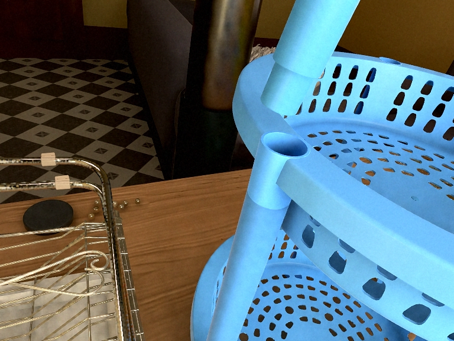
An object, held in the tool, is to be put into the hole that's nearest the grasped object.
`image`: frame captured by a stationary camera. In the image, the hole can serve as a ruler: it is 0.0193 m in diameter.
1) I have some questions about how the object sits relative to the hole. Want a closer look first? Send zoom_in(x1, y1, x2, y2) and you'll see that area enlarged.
zoom_in(220, 0, 430, 210)
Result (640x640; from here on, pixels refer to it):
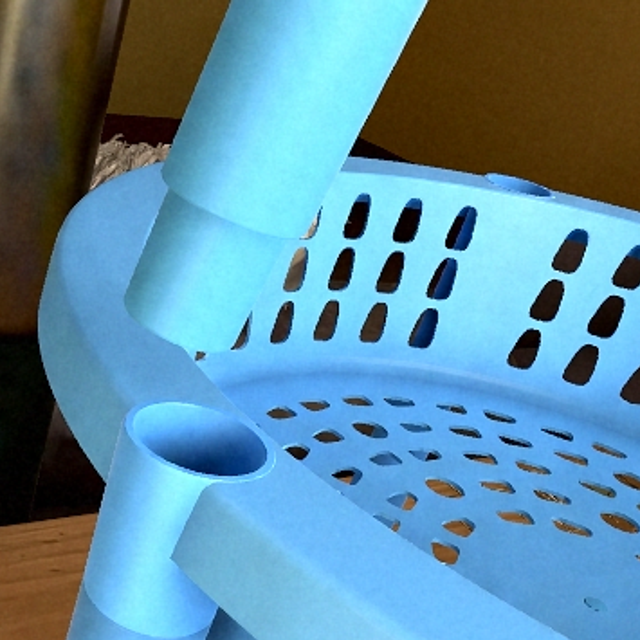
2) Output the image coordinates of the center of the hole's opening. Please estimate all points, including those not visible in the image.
[199, 437]
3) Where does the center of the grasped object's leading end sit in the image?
[177, 323]
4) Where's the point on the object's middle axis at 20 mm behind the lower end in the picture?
[239, 190]
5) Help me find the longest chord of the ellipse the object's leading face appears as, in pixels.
120 px
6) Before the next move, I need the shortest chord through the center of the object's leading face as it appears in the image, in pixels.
40 px
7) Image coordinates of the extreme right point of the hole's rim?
[265, 456]
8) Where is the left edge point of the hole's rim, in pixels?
[135, 418]
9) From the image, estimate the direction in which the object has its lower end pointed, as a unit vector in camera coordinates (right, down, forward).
[-0.33, 0.78, 0.54]
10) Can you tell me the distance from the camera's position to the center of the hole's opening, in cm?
14.6 cm
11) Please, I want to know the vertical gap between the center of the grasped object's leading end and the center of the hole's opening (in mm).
13.1 mm
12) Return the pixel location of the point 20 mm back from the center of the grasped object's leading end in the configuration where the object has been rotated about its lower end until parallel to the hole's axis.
[217, 185]
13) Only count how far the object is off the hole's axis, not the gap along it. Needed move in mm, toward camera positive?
6.7 mm
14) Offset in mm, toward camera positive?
-6.7 mm
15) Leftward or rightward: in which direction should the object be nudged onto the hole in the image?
Rightward
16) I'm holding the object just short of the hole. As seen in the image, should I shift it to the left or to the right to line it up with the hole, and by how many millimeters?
To the right, 7.9 mm
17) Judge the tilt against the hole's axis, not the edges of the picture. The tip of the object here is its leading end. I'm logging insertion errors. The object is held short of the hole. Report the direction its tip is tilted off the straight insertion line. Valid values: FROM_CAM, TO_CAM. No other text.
TO_CAM
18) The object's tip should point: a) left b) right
b
